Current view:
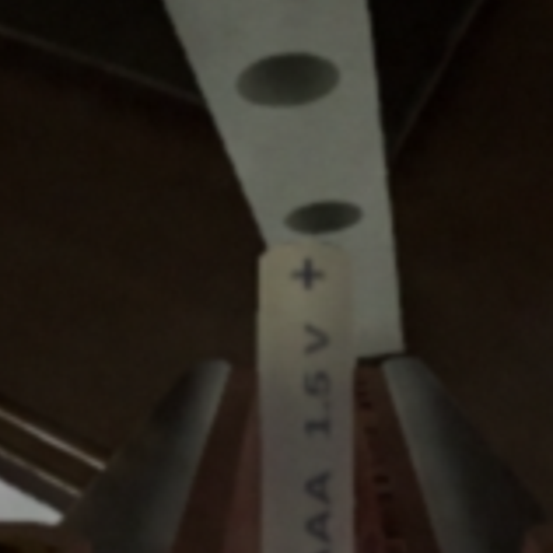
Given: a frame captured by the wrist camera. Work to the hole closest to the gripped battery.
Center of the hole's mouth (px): (287, 81)
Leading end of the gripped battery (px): (306, 248)
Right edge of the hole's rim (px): (340, 75)
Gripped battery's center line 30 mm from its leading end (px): (307, 515)
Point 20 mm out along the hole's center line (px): (307, 235)
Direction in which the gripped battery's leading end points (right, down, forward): [0.00, -0.99, 0.13]
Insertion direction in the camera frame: [-0.11, -0.99, 0.11]
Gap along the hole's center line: 20.5 mm
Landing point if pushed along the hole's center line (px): (287, 92)
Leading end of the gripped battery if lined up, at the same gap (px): (307, 239)
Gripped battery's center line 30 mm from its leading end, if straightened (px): (337, 515)

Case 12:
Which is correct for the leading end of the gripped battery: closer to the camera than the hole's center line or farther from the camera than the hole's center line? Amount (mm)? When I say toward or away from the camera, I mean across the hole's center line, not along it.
Farther, 2.5 mm

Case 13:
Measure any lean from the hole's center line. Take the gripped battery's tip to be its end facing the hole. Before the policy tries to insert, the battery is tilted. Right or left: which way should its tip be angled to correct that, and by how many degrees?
Left, 6 degrees

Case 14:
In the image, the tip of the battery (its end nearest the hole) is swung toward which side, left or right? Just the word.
right
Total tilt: 6°
